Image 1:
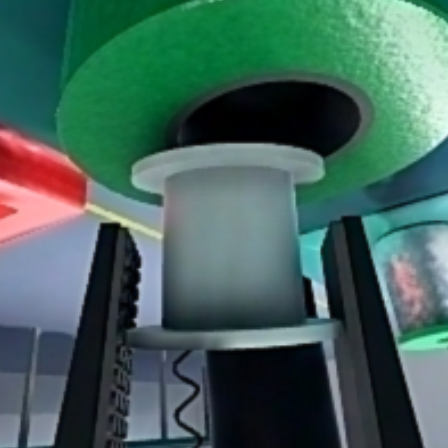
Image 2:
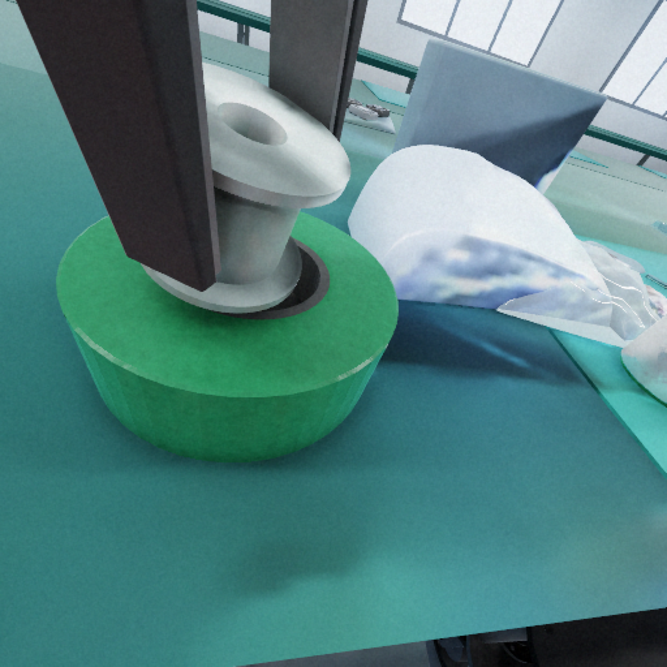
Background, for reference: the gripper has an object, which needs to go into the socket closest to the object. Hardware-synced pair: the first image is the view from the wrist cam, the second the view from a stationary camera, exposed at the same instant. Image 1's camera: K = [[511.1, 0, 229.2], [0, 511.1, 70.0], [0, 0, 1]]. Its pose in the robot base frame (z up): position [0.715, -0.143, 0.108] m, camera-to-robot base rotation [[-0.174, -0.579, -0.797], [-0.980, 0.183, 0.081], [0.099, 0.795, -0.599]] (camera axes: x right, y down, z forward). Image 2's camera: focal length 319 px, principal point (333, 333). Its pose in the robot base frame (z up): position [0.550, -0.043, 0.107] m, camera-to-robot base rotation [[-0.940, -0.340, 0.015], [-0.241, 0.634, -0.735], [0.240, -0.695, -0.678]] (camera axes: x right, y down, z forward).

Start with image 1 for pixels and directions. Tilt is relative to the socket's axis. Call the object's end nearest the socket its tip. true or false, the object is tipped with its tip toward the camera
true
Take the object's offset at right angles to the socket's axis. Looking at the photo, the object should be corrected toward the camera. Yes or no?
No
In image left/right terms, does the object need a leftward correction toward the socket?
No
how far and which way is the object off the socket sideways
12.6 mm left
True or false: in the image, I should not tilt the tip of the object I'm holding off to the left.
False
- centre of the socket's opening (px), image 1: (269, 134)
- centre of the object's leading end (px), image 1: (227, 169)
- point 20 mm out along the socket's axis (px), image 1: (281, 201)
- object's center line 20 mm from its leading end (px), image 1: (231, 249)
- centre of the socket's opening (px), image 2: (252, 264)
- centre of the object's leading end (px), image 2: (225, 250)
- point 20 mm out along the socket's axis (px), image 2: (257, 213)
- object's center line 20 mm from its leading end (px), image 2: (237, 196)
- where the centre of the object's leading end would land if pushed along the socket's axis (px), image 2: (225, 277)
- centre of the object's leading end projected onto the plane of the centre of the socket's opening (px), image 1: (224, 134)
